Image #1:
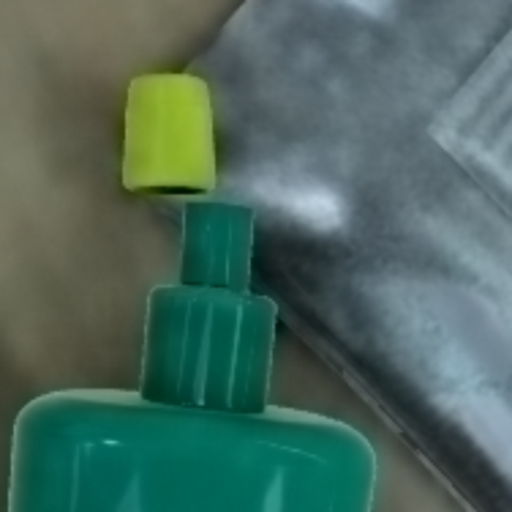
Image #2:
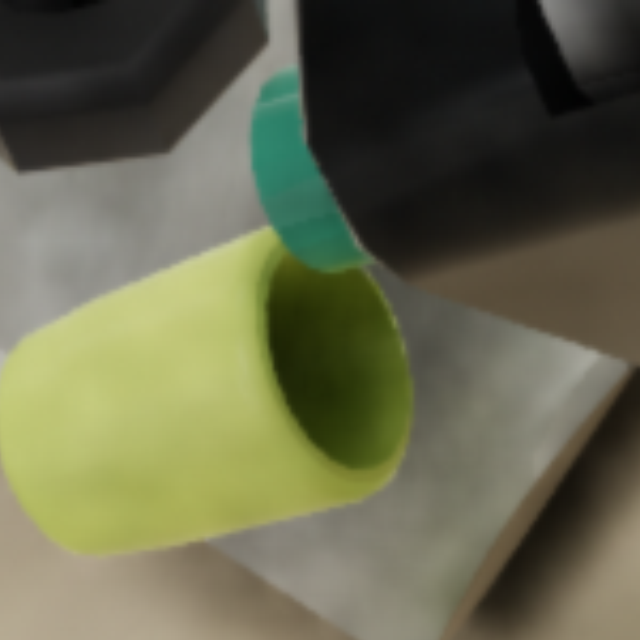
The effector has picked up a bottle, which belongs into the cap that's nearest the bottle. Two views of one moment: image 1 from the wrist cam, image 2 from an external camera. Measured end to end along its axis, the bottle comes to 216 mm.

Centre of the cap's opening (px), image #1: x=169, y=190
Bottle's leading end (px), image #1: x=219, y=206
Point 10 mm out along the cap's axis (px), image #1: x=169, y=266
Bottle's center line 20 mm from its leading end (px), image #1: x=206, y=363
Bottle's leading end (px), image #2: x=313, y=169
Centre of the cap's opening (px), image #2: x=336, y=356
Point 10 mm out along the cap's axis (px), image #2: x=534, y=293
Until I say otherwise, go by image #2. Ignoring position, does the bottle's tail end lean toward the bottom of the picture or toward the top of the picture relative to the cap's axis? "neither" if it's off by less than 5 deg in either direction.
neither
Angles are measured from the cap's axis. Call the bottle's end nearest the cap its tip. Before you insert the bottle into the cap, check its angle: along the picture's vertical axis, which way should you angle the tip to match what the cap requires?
Down
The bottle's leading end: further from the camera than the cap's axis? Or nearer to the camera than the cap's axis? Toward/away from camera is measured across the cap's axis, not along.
Nearer
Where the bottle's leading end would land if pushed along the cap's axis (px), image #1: x=219, y=188
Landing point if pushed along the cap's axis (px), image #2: x=268, y=184
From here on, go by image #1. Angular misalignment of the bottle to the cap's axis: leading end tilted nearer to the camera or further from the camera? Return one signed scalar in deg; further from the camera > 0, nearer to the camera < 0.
0
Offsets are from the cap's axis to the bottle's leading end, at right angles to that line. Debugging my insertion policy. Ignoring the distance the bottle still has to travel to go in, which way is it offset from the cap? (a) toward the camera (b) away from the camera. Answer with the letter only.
a
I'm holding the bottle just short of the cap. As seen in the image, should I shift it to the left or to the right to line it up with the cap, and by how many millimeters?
To the left, 6 mm
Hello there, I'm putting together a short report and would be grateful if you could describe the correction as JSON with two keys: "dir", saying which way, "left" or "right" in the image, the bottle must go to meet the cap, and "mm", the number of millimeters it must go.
{"dir": "left", "mm": 6}
